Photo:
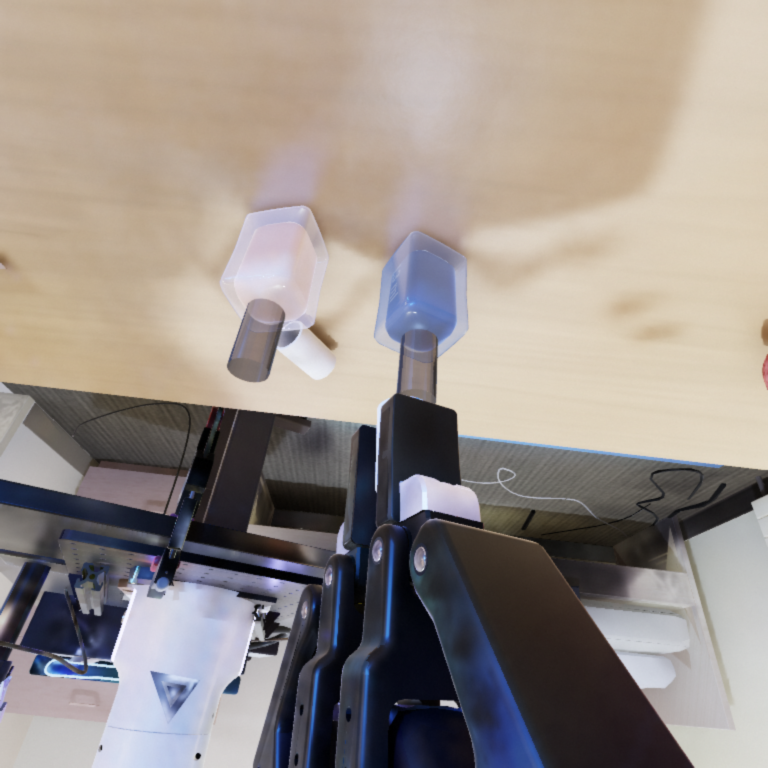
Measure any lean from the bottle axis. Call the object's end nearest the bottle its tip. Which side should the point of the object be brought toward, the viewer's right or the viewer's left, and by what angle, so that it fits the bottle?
The viewer's right, 3°

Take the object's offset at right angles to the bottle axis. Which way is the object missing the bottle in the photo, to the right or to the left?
It's missing it to the left.
